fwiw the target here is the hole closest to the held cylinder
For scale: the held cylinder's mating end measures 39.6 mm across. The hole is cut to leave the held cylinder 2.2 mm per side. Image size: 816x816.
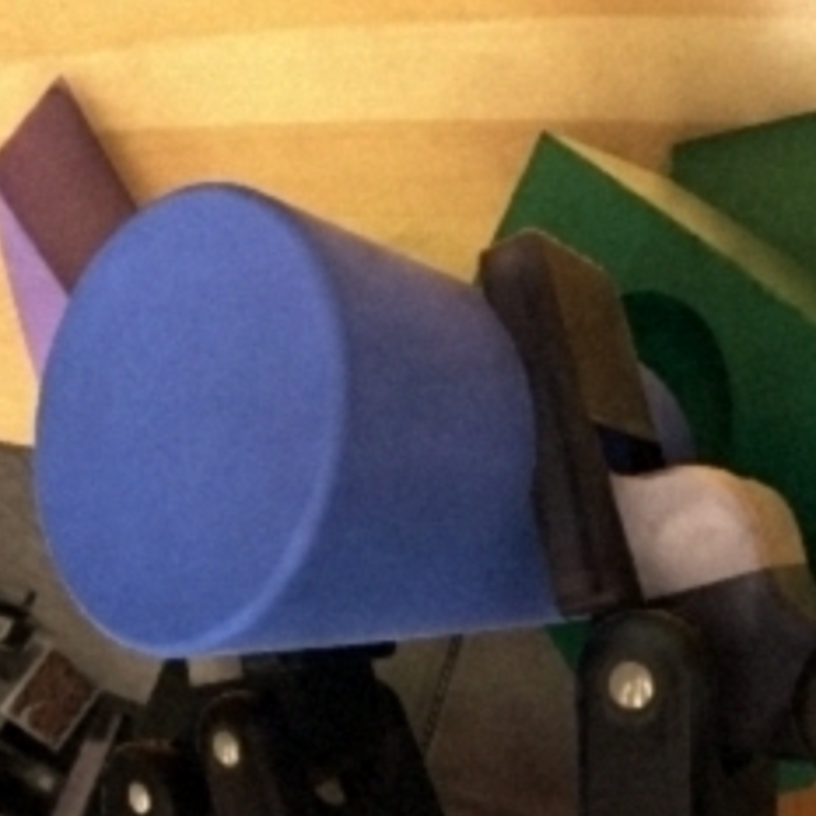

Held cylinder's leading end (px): (570,480)
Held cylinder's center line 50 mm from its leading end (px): (349,438)
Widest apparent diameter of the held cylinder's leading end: 274 px
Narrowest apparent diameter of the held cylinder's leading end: 243 px
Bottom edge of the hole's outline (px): (598,580)
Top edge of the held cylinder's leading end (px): (594,345)
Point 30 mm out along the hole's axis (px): (453,403)
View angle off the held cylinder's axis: 26.3°
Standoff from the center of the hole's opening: 0.0089 m
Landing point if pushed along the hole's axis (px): (616,487)
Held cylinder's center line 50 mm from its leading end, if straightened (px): (236,427)

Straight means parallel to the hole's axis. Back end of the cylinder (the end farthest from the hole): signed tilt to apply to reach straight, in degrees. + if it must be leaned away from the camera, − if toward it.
25.4°

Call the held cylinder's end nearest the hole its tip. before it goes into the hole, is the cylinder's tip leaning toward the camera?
no

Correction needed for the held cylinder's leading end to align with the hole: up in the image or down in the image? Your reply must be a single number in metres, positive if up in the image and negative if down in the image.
0.0079

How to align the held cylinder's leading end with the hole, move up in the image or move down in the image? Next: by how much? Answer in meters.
Up, 0.0079 m
